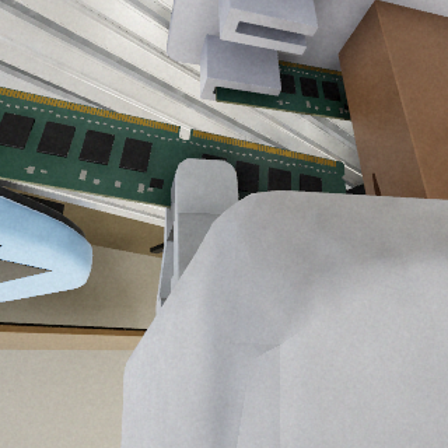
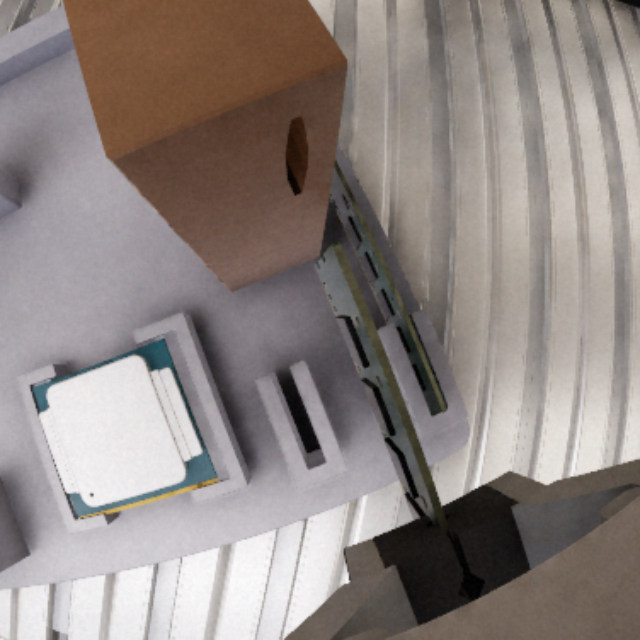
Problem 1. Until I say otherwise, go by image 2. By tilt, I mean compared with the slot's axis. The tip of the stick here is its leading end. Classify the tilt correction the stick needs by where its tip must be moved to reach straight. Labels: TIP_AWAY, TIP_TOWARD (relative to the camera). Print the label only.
TIP_AWAY
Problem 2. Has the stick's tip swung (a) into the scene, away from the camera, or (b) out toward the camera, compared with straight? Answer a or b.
b
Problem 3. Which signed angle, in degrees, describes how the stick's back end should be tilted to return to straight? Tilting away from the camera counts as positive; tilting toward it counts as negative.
-7°
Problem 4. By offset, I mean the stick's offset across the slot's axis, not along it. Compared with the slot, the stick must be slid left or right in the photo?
Right
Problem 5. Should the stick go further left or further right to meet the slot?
right
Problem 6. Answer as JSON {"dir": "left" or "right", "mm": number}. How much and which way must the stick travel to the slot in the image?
{"dir": "right", "mm": 2.4}
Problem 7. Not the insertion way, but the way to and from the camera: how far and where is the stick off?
2.2 mm too far from the camera
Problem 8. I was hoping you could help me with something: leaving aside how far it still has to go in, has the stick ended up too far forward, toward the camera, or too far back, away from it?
back
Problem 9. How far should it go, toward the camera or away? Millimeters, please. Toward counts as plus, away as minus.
+2.2 mm
